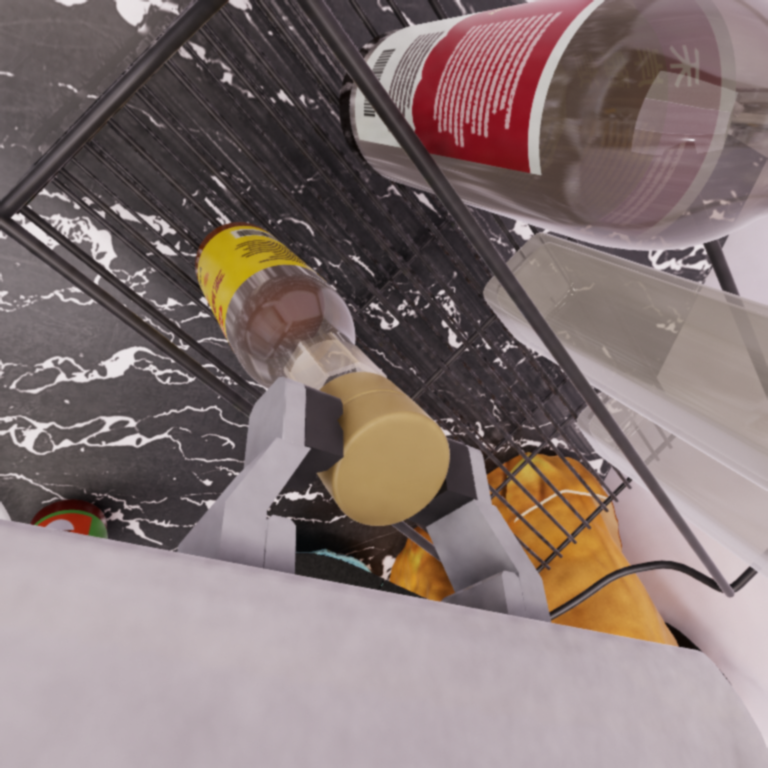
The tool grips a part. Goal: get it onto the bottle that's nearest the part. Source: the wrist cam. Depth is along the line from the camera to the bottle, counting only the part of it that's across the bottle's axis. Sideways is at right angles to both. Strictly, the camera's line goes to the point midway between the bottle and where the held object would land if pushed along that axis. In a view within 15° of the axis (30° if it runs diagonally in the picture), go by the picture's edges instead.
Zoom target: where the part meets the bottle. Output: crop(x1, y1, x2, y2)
crop(260, 330, 440, 510)
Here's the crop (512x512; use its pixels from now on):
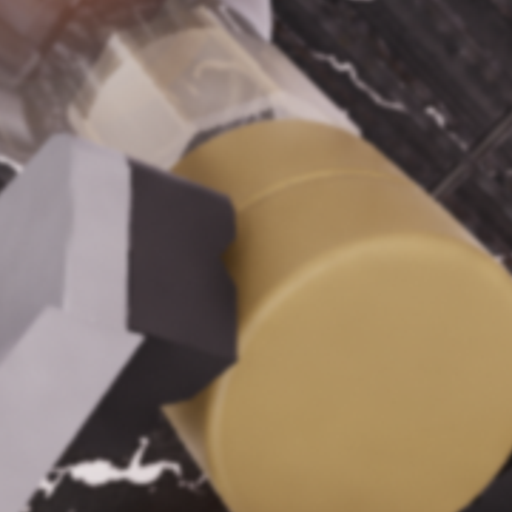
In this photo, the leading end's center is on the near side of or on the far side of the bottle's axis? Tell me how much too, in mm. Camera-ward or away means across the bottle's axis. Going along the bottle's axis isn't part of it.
far side, 4 mm
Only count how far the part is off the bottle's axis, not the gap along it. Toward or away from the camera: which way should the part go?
Toward the camera
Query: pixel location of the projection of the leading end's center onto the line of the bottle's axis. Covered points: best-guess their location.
(267, 226)
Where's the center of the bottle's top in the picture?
(256, 212)
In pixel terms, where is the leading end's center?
(267, 267)
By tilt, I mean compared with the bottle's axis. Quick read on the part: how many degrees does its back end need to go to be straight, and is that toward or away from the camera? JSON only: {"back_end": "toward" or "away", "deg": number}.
{"back_end": "away", "deg": 2.7}
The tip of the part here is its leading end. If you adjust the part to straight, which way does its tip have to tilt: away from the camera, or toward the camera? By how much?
Toward the camera, 2.7 degrees
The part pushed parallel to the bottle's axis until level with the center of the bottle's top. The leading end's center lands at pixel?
(256, 253)
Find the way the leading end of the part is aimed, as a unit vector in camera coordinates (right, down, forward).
[-0.39, -0.36, 0.85]
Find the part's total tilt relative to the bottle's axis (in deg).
3.1 degrees
